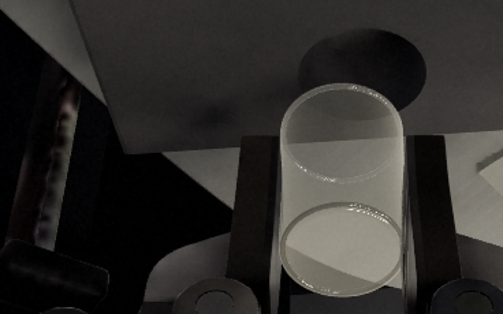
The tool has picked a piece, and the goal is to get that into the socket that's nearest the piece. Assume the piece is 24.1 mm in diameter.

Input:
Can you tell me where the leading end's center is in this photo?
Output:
(341, 133)

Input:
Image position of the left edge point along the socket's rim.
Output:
(297, 80)

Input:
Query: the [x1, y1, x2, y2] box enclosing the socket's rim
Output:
[297, 28, 426, 120]

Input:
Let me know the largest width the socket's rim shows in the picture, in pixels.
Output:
129 px

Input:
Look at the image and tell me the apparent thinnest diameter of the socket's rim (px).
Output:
92 px

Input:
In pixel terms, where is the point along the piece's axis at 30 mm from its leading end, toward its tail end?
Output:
(343, 237)

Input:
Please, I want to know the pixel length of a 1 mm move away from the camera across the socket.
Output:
3.7

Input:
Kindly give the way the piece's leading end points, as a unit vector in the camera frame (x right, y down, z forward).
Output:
[-0.03, -0.62, 0.78]

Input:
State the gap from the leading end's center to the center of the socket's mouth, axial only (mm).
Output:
7 mm

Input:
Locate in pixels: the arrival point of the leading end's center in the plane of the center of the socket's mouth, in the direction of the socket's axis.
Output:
(340, 109)

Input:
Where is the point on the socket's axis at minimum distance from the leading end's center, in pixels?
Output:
(363, 101)

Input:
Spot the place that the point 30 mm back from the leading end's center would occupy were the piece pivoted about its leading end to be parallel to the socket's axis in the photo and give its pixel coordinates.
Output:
(346, 259)

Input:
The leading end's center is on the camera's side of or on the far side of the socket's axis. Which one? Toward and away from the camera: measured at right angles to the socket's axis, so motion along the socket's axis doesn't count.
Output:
Far side

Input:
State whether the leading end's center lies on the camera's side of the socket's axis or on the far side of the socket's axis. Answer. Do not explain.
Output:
Far side

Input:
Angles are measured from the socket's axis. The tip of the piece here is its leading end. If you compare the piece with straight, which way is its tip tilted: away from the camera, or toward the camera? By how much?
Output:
Away from the camera, 11.5 degrees

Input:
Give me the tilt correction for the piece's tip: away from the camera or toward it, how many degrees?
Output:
Toward the camera, 11.5°

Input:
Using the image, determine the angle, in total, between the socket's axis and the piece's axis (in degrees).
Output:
11.5°
